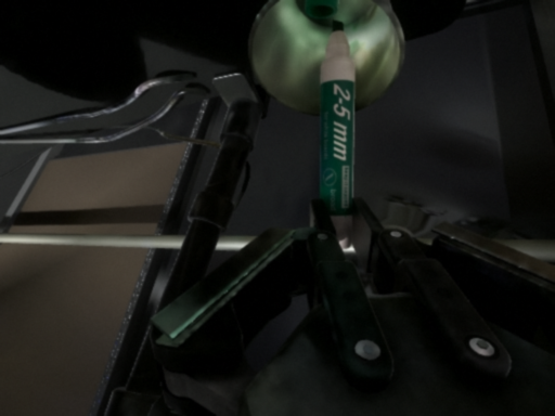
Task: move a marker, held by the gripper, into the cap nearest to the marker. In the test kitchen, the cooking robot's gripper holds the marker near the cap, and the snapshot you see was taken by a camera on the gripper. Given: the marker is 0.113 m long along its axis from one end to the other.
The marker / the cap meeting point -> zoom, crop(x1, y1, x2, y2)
crop(270, 0, 380, 110)
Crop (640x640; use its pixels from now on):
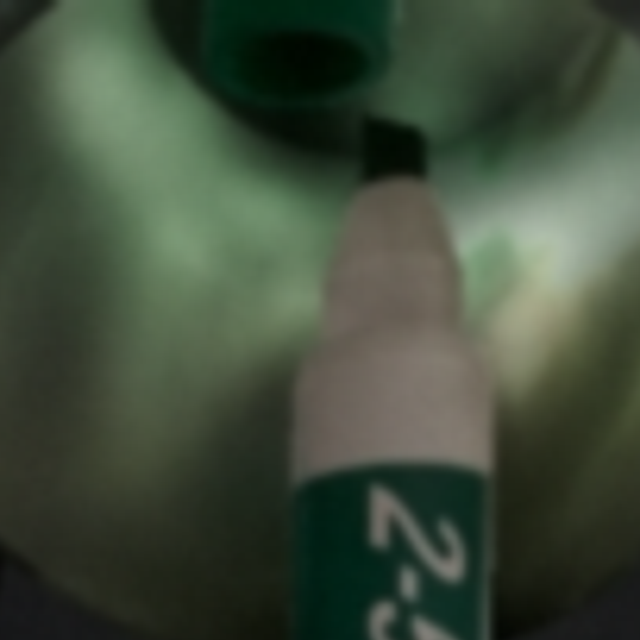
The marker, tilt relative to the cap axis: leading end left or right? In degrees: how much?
3.2° left
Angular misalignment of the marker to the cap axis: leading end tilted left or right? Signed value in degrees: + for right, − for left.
-3.2
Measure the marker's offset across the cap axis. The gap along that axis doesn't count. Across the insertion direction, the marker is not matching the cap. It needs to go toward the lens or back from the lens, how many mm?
Back from the lens, 3.4 mm.
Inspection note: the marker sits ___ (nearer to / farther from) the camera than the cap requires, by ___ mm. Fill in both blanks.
Nearer to, 3.4 mm
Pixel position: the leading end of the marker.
[387, 115]
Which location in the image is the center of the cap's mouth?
[297, 65]
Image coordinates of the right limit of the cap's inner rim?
[370, 64]
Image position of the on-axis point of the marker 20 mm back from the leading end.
[384, 361]
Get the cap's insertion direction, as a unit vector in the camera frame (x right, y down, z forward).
[0.05, -0.99, -0.13]
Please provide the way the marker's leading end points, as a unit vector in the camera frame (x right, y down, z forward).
[-0.01, -0.99, -0.10]
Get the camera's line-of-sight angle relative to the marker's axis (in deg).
66.3
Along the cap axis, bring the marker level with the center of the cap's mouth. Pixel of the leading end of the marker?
[391, 45]
